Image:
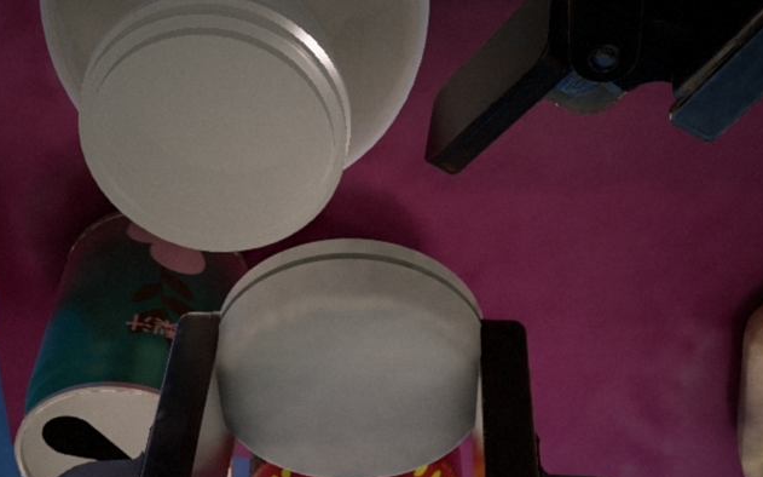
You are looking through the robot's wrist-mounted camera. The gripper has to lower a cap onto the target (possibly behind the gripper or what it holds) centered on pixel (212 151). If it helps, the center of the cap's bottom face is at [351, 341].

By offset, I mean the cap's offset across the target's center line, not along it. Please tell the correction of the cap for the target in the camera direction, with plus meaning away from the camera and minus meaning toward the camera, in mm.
-20 mm
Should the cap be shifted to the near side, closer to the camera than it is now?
Yes
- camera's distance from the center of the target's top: 16.3 cm
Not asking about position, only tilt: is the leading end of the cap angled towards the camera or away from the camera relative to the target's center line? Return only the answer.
towards
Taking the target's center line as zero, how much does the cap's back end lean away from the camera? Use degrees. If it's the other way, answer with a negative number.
6
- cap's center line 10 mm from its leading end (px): [351, 391]
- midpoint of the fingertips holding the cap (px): [354, 356]
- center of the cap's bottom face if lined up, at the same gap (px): [201, 214]
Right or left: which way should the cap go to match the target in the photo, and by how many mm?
Left, 22 mm
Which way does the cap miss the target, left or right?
right
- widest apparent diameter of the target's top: 252 px
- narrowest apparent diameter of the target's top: 213 px
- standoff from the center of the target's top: 16 mm
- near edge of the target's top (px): [214, 34]
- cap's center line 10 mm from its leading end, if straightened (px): [352, 386]
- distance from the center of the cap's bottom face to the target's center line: 30 mm
